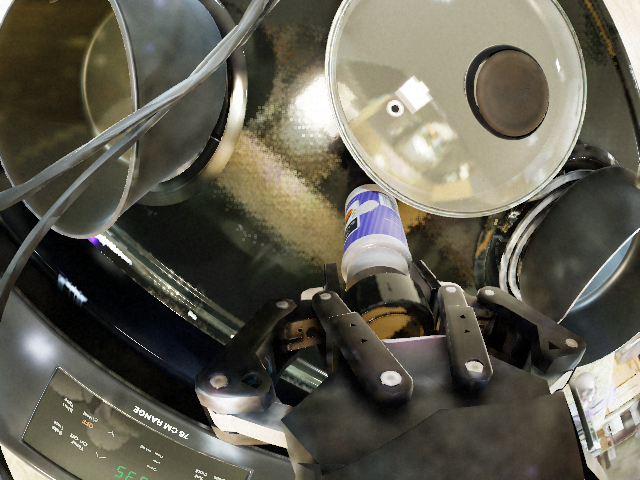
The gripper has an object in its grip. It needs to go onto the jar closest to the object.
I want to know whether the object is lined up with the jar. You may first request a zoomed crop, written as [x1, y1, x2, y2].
[300, 220, 480, 400]
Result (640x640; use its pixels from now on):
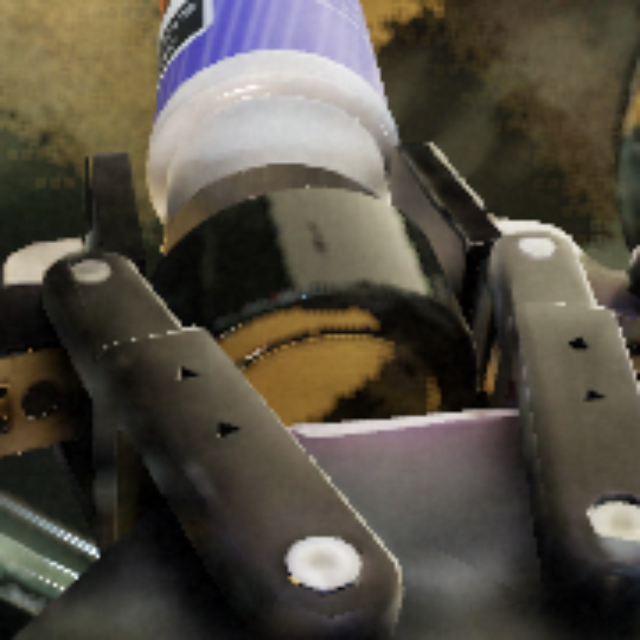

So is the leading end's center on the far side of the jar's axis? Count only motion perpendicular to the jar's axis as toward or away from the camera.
no

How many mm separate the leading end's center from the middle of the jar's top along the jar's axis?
18.5 mm

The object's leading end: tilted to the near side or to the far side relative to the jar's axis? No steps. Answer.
far side

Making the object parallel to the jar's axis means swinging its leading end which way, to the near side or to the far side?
near side

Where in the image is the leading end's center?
(292, 313)

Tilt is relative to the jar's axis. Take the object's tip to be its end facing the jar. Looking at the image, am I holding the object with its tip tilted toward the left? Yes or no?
Yes

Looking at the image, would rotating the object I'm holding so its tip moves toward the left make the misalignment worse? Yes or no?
Yes

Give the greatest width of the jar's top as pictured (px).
235

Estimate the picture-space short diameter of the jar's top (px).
169

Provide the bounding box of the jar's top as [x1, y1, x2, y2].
[162, 165, 397, 334]

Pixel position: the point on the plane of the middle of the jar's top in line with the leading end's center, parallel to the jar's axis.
(286, 225)

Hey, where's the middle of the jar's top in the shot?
(280, 256)

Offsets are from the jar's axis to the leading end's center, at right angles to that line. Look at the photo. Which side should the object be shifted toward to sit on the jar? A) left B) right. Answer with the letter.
A

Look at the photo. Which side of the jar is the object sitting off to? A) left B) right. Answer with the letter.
B

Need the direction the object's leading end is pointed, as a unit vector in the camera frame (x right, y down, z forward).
[0.00, -0.47, 0.88]

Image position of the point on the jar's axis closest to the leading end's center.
(286, 343)
